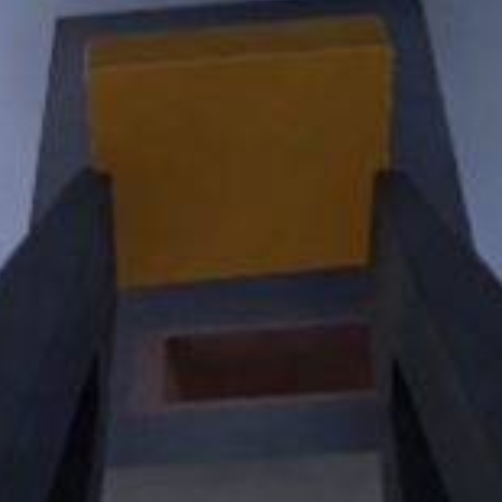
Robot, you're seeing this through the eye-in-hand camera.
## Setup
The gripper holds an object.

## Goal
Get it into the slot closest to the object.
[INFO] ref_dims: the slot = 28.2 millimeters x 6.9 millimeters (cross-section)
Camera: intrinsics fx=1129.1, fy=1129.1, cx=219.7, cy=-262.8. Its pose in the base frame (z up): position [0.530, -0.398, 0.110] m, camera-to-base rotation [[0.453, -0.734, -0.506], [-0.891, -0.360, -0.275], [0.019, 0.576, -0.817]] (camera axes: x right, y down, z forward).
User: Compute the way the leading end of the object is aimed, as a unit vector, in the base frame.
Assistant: [-0.87, -0.46, 0.17]
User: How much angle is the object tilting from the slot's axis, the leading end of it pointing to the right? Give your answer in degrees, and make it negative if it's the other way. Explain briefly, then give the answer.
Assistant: Leading end at (242, 255)
20 mm back along its center line: (239, 94)
If it were straight, that would be at (220, 126)
The difference has a component of 23.2 px to the right
At about 11.62 px/mm, that's 23.2 / 11.62 = 2.0 mm
Its rear end leans asin(2.0 / 20) = 6° that way, so its leading end points to the left
Answer: -6
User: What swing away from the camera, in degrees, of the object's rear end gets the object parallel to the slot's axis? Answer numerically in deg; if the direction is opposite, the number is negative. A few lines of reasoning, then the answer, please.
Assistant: If it were straight, the object would be seen about 30° from end-on
It's seen about 40° from end-on
Its rear end leans 40 - 30 = 10° further from the camera, so its leading end points nearer to the camera
Answer: -10
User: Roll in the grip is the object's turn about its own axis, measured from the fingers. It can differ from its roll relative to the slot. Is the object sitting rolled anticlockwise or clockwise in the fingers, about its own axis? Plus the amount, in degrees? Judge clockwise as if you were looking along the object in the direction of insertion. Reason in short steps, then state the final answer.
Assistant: Across its leading end, its midline runs from (104, 268) to (376, 243)
Square in the fingers, that would run from (105, 256) to (379, 255)
So it's rolled about 6° anticlockwise
Answer: 6° anticlockwise
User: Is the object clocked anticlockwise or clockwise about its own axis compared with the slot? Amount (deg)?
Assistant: 5° anticlockwise
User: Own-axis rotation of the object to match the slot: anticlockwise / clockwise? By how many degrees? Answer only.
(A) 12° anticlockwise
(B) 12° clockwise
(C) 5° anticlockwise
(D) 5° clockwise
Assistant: D
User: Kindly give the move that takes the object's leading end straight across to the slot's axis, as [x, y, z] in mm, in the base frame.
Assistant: [2.0, -3.1, -0.4]
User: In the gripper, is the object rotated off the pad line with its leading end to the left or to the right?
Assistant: right
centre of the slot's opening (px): (295, 360)
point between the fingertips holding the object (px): (243, 221)
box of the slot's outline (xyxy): [162, 318, 434, 404]
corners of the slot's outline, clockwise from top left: (164, 336), (423, 318), (434, 385), (162, 404)
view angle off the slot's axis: 26°
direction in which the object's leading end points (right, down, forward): [0.02, 0.90, 0.43]
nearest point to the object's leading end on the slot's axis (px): (280, 249)
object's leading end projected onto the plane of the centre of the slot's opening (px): (260, 366)
